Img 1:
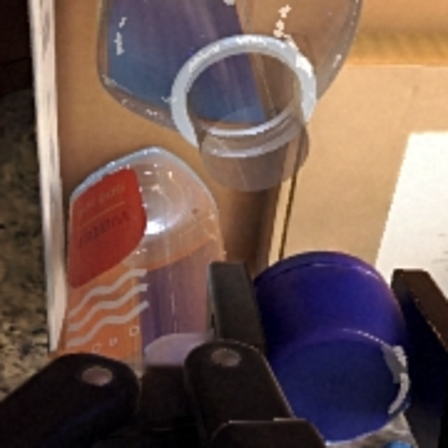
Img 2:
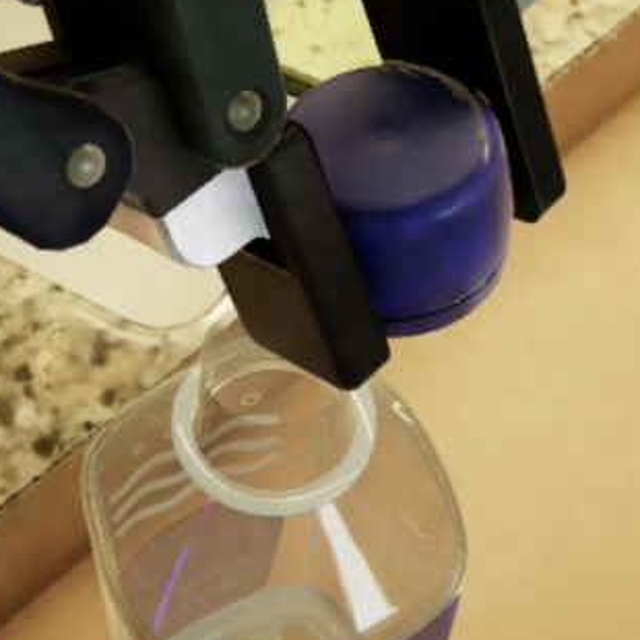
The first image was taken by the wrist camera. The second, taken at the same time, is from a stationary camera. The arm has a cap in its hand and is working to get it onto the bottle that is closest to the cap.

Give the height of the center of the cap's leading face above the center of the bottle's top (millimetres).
32 mm
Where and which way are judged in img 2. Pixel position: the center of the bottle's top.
[275, 357]
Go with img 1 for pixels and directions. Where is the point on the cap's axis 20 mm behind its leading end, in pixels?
[332, 385]
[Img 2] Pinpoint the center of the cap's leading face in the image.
[396, 251]
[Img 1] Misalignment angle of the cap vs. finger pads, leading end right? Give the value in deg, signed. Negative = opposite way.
-1.4
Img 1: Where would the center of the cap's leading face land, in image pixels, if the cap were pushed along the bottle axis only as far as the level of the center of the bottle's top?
[286, 199]
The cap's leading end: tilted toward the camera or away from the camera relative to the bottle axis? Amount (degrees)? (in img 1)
away, 9.0°
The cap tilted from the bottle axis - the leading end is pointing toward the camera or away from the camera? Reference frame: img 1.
away
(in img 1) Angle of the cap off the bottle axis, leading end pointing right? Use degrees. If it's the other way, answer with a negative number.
+1.1
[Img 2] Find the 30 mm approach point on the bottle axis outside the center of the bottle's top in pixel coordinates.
[277, 235]
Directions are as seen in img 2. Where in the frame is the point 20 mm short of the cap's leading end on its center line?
[384, 145]
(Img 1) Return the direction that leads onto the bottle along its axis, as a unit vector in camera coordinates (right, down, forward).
[-0.06, -0.64, 0.77]
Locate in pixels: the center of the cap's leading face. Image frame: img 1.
[314, 309]
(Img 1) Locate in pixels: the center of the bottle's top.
[255, 151]
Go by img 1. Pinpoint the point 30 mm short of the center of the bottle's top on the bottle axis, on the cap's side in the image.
[278, 252]
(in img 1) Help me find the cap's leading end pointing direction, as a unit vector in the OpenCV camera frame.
[0.00, -0.52, 0.85]
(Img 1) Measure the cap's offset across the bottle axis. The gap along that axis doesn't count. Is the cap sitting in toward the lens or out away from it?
out
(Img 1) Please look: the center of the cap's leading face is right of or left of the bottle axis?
right
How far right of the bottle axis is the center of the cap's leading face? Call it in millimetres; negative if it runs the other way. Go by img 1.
+4
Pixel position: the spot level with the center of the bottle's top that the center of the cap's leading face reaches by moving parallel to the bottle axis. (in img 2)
[380, 380]
